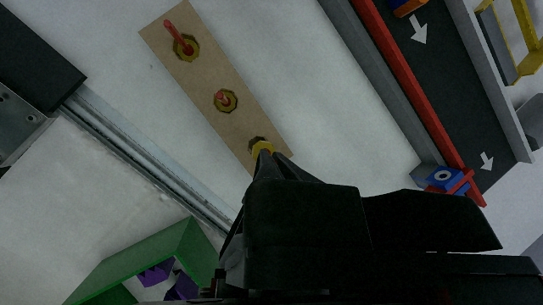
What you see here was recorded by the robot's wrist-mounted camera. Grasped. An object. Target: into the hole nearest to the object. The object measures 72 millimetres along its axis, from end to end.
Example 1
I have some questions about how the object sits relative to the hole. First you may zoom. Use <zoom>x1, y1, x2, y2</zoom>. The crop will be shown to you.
<zoom>190, 90, 290, 190</zoom>
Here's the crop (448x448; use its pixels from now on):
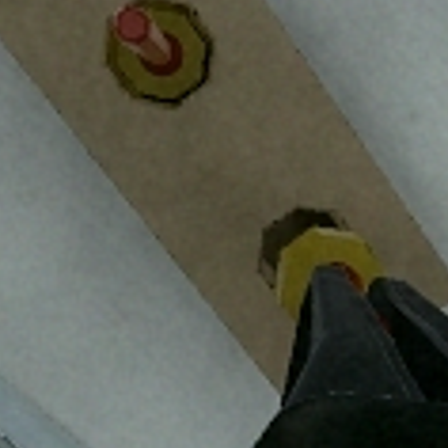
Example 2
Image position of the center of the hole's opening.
[309, 257]
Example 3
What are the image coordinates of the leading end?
[314, 262]
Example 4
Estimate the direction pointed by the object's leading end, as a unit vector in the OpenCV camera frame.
[-0.20, -0.20, 0.96]
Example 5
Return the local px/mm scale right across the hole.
3.9
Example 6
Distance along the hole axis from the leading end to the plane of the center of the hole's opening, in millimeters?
Unclear from nearly end-on: roughly 2 to 25 mm. A look from the side would help.
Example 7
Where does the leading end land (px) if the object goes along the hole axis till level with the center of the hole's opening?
[306, 250]
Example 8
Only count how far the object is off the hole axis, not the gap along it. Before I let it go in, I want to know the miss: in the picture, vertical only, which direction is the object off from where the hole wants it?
Up
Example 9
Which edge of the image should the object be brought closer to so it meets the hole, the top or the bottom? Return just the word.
bottom
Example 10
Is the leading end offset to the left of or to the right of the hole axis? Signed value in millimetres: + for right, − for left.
-0.8
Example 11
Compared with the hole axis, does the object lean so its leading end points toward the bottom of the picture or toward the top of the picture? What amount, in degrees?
Hard to tell from this view: probably between 61° up and 8° down. I'd look again from closer, or from another side.
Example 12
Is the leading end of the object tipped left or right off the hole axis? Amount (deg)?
Hard to tell from this view: probably between 19° left and 50° right. A closer look or another angle would help.
